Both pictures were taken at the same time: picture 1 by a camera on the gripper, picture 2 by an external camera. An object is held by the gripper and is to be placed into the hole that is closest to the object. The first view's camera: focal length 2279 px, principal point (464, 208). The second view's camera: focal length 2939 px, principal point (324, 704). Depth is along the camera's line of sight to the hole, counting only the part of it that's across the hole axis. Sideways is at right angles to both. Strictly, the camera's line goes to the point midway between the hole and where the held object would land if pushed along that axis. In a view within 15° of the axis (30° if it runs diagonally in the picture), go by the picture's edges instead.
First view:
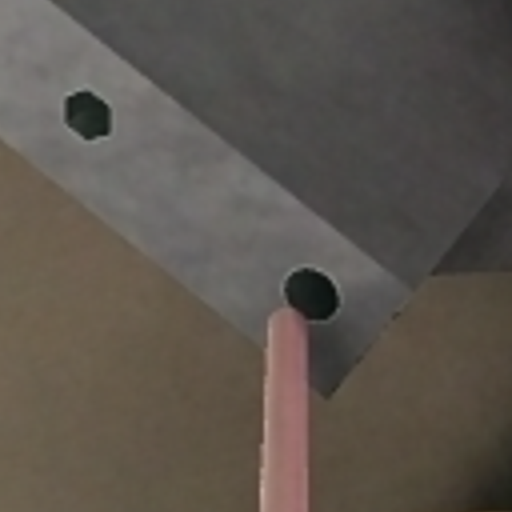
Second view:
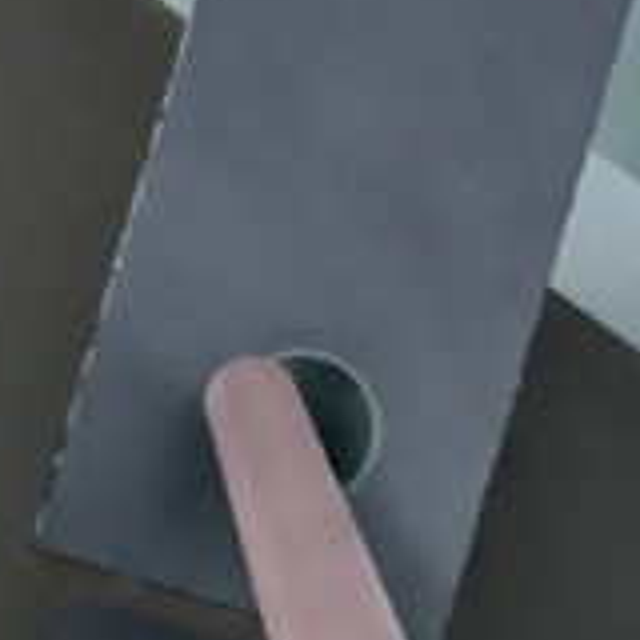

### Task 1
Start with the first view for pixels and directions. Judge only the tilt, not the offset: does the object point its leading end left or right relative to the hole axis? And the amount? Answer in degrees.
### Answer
left, 19°
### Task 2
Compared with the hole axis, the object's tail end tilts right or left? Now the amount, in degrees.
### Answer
right, 19°
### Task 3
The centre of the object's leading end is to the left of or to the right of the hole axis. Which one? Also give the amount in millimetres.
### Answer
0 mm
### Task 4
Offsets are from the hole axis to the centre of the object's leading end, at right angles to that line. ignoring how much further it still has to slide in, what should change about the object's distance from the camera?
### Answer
make it closer
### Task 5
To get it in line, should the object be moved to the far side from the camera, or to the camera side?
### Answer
To the camera side, 3 mm.
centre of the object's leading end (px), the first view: (287, 319)
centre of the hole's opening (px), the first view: (311, 295)
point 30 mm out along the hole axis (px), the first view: (225, 393)
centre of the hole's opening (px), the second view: (301, 428)
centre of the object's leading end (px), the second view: (249, 395)
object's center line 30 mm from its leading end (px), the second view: (307, 562)
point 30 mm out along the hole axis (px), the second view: (327, 359)
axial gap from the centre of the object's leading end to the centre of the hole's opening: 4 mm
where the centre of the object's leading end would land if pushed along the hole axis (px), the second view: (247, 402)
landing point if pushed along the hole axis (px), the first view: (296, 308)
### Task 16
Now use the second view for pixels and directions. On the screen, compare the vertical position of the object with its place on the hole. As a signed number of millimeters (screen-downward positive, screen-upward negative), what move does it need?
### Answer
+1 mm
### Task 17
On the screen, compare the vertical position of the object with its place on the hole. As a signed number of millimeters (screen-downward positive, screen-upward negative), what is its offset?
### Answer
-1 mm
